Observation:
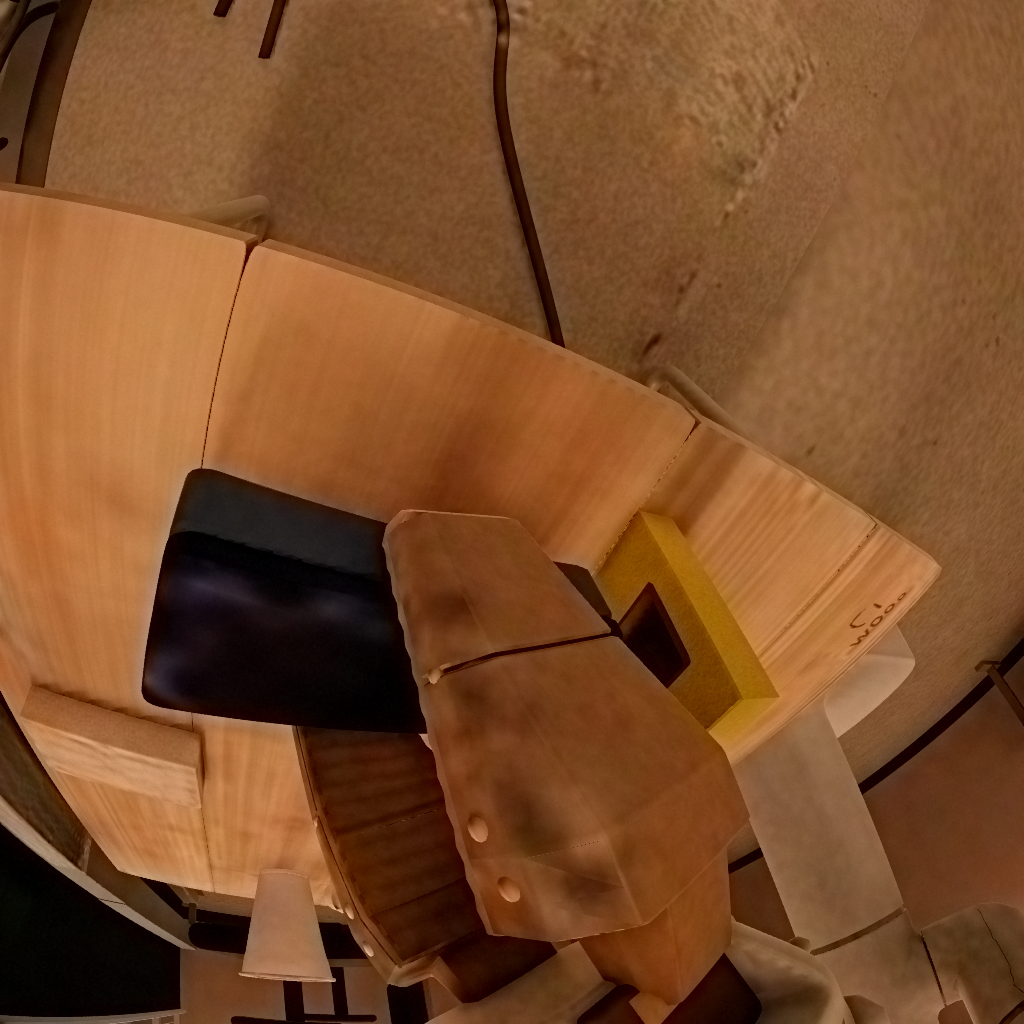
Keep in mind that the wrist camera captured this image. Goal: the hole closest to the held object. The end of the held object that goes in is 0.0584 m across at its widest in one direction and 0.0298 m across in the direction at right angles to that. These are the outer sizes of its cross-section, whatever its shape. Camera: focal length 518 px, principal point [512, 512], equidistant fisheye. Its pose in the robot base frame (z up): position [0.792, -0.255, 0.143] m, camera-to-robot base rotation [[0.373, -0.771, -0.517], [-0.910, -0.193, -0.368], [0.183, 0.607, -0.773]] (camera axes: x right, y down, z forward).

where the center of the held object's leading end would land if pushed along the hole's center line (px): [626, 660]
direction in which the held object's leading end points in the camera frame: [0.81, 0.24, 0.54]
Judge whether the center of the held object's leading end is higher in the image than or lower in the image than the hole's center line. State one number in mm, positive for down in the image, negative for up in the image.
-7.2
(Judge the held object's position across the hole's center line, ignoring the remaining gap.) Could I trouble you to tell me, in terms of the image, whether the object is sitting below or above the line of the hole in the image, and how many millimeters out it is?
Above, 7.2 mm
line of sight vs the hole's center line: 54.1 degrees
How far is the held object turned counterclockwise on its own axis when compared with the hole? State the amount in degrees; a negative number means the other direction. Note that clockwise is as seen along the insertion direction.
0.3
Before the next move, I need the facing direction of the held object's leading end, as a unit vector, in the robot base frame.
[-0.17, -0.98, -0.13]
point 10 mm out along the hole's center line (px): [597, 678]
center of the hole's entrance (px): [619, 679]
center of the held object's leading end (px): [558, 655]
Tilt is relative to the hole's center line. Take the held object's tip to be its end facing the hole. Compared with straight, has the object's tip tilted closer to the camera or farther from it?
Farther from the camera.
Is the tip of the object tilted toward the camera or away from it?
away
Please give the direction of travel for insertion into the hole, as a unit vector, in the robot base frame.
[0.00, -1.00, 0.00]
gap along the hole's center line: 28.9 mm
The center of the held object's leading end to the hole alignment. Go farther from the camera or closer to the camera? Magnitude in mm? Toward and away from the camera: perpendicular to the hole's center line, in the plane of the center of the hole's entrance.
3.6 mm farther
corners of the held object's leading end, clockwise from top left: [590, 568], [628, 637], [527, 733], [503, 668]
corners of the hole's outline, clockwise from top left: [647, 589], [684, 664], [592, 757], [570, 689]
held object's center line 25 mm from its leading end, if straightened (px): [489, 649]
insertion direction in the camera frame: [0.91, 0.19, 0.37]
